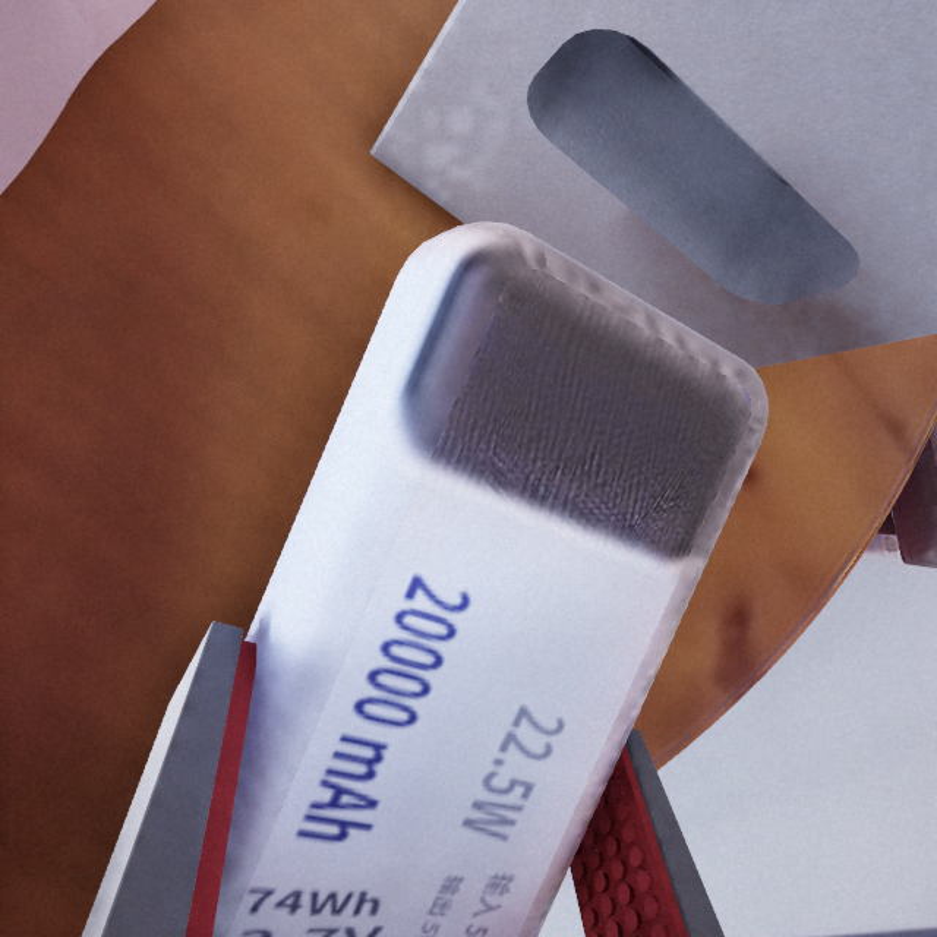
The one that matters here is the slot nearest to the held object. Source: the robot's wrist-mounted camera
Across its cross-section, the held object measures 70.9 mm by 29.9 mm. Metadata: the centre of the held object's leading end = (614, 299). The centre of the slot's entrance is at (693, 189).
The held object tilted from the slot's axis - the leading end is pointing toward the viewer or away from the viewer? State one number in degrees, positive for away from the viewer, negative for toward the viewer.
-14
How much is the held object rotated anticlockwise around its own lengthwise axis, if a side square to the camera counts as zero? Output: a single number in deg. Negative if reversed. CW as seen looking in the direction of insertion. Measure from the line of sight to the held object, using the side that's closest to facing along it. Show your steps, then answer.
Across its leading end, its midline runs from (475, 217) to (729, 365)
Square to the camera, that would run from (464, 239) to (771, 361)
So it's rolled about 29° clockwise
Final answer: -29
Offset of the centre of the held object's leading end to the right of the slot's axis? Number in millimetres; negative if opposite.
-4.7
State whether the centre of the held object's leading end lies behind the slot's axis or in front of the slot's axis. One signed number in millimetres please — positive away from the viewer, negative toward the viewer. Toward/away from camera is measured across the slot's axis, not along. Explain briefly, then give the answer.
Leading end at (614, 299), slot at (693, 189)
Gap along the axis ≈ 29.8 mm
Pushed straight in, it lands at (677, 164)
Its miss has a component of 17.5 px toward the viewer
Scale that way ≈ 3.86 px/mm
Offset = 17.5 / 3.86 = 4.5 mm
Final answer: -4.5
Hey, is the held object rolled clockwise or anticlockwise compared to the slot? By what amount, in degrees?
clockwise, 2°
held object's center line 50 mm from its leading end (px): (501, 559)
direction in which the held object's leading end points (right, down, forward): [0.39, -0.92, -0.05]
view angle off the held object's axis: 75°
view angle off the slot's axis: 51°
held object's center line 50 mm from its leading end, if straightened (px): (493, 558)
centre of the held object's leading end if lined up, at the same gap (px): (633, 321)
